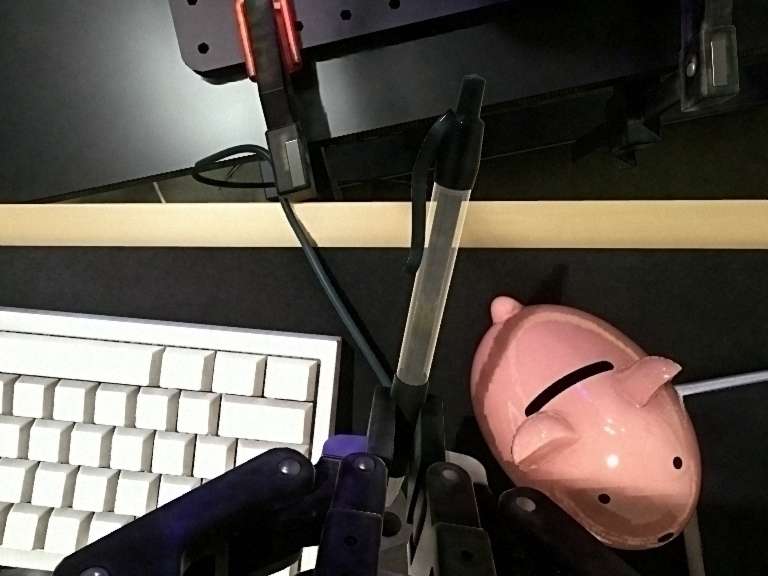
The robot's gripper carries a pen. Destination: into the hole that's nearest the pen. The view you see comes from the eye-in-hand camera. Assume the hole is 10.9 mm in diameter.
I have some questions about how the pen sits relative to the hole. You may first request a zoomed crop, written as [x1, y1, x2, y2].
[310, 366, 520, 576]
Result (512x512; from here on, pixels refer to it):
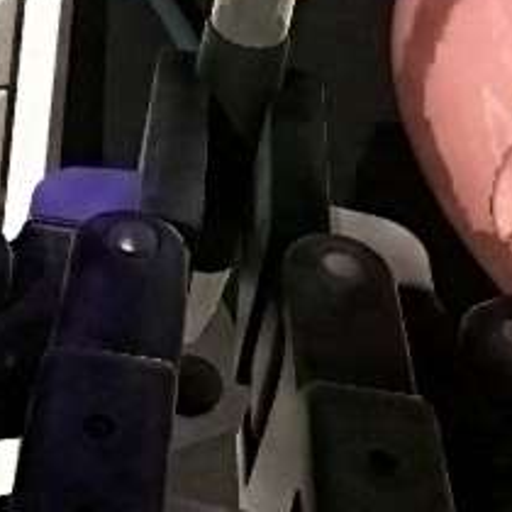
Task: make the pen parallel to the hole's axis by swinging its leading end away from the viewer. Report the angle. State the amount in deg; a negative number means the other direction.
8
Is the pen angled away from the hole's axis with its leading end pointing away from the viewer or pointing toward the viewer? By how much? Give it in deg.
toward, 8°
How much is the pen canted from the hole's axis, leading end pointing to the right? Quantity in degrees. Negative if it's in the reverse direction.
-5
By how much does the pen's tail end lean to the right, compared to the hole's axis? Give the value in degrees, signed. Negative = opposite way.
5
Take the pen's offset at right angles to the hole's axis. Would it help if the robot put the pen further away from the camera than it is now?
Yes
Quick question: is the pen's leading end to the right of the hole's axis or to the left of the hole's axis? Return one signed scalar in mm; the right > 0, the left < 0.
-1.2
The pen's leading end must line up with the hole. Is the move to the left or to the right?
right
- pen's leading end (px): (185, 333)
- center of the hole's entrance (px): (188, 385)
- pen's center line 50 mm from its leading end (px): (243, 54)
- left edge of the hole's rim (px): (154, 381)
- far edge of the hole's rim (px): (191, 354)
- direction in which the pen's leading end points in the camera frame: [-0.15, 0.88, 0.46]
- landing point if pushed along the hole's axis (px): (176, 433)
